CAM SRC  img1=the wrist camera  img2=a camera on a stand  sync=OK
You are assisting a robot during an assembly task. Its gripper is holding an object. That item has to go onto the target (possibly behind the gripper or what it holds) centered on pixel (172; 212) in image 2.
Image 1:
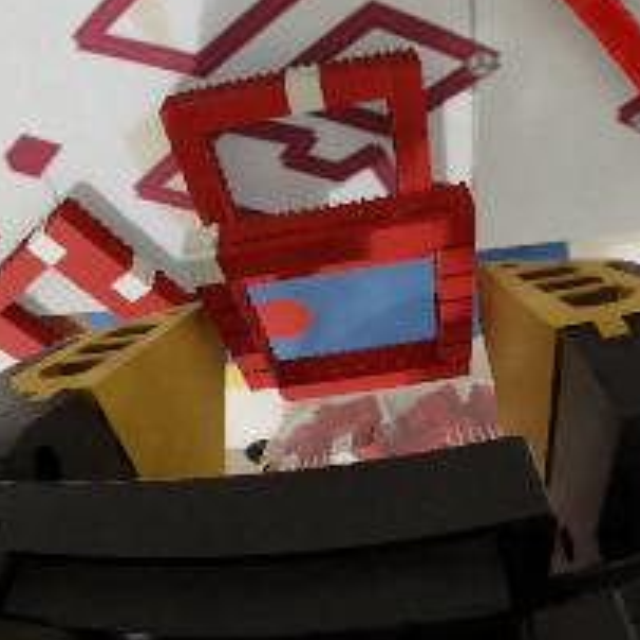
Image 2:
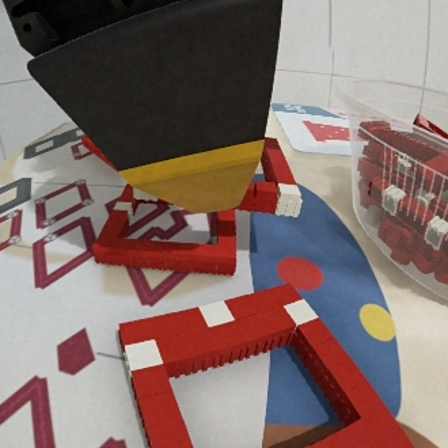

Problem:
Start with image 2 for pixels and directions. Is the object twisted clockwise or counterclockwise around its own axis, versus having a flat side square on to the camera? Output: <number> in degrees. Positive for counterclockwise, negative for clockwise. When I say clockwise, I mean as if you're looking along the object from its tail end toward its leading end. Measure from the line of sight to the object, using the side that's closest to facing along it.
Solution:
+1
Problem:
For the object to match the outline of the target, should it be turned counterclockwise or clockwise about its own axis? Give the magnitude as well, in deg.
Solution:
counterclockwise, 1 degree
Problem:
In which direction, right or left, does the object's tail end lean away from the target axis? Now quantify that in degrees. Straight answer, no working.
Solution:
right, 3 degrees
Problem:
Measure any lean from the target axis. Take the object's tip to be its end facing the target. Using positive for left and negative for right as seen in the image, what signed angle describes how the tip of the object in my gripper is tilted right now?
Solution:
3°
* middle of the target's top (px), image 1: (310, 190)
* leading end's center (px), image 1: (344, 300)
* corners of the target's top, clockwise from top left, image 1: (154, 113), (421, 61), (439, 256), (228, 289)
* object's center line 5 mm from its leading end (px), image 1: (345, 317)
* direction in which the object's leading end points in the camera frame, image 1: [-0.05, -0.71, 0.71]
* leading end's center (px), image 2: (217, 172)
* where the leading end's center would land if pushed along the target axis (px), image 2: (215, 210)
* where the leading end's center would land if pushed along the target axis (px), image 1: (341, 246)
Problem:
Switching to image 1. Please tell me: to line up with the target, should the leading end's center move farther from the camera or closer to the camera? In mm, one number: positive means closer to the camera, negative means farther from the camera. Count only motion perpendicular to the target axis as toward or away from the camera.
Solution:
+17.5
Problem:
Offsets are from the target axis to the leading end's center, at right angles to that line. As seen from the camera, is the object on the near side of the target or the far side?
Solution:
far
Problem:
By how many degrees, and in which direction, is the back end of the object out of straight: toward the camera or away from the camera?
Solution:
3°, away from the camera
